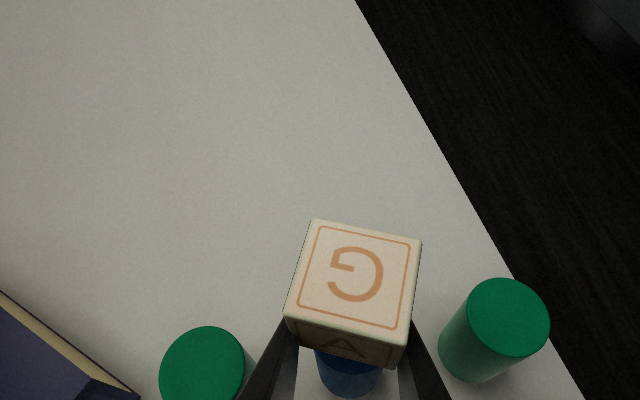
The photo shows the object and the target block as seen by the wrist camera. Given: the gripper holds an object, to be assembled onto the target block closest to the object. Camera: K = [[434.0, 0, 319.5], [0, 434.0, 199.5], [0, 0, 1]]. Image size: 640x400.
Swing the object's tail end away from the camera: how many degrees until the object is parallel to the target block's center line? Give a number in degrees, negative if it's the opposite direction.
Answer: 0
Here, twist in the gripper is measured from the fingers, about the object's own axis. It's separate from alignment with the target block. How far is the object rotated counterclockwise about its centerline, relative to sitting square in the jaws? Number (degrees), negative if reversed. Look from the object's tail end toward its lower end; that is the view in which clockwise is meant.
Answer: -12
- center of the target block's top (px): (352, 328)
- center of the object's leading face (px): (353, 311)
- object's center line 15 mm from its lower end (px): (355, 294)
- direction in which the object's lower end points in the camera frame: [0.03, 0.53, 0.85]
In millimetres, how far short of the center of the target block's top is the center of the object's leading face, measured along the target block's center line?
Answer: Can't tell exactly from nearly end-on: roughly 12 to 28 mm. A side view would help.
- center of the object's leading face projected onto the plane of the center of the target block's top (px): (352, 328)
